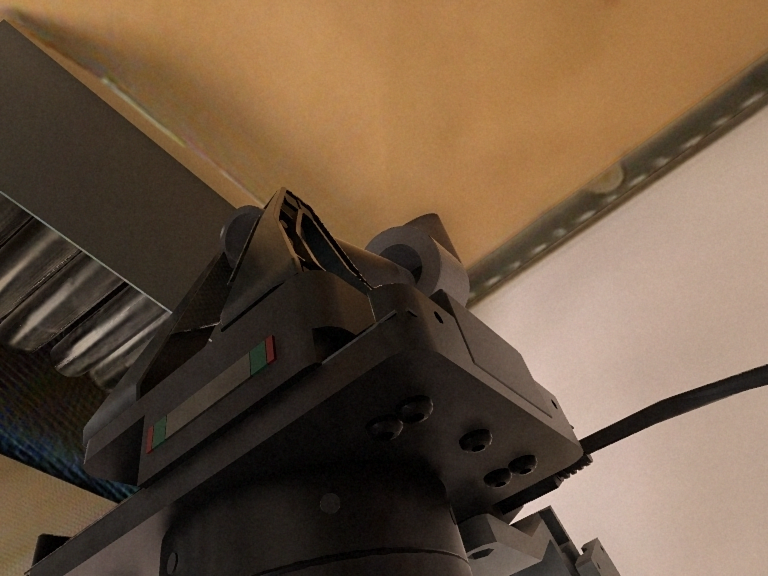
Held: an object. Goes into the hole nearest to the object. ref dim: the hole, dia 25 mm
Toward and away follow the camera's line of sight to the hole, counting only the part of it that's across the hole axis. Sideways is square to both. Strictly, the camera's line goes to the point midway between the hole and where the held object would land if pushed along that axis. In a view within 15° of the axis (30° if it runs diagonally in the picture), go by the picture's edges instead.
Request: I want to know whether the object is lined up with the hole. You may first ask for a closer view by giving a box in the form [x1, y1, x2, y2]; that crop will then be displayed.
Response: [310, 190, 470, 350]
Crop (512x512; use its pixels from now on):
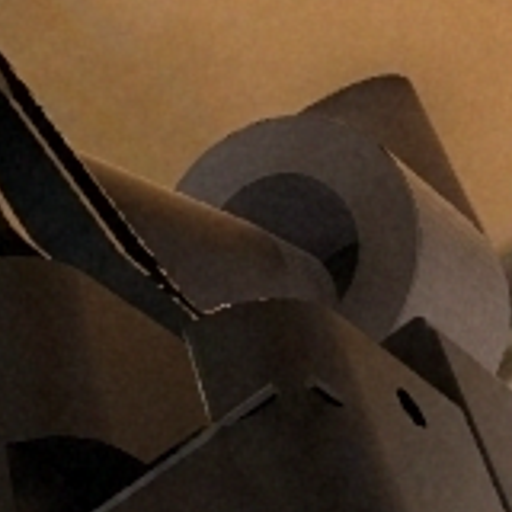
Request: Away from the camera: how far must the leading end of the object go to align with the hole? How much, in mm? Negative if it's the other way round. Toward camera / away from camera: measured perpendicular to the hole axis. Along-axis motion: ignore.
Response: +5.3
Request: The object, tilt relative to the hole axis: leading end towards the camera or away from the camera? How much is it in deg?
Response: Towards, 1°
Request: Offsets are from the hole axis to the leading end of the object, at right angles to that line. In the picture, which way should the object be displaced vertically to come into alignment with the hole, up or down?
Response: Up
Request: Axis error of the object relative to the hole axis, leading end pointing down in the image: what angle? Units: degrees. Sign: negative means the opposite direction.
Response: -5
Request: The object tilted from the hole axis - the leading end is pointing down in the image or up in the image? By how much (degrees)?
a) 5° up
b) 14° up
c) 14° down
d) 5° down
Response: a
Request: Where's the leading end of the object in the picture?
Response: (276, 313)
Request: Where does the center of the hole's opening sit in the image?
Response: (277, 256)
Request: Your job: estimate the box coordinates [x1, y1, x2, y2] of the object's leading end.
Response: [217, 246, 339, 381]
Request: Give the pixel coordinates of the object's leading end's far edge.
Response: (225, 284)
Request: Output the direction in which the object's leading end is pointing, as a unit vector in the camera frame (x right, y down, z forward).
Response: [0.48, 0.15, 0.86]
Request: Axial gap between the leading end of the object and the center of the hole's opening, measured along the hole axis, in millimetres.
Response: 1.6 mm
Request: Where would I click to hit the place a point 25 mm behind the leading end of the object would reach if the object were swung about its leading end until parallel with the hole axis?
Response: (196, 271)
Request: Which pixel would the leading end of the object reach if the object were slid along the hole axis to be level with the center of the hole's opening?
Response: (281, 316)
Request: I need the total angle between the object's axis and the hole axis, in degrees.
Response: 5°
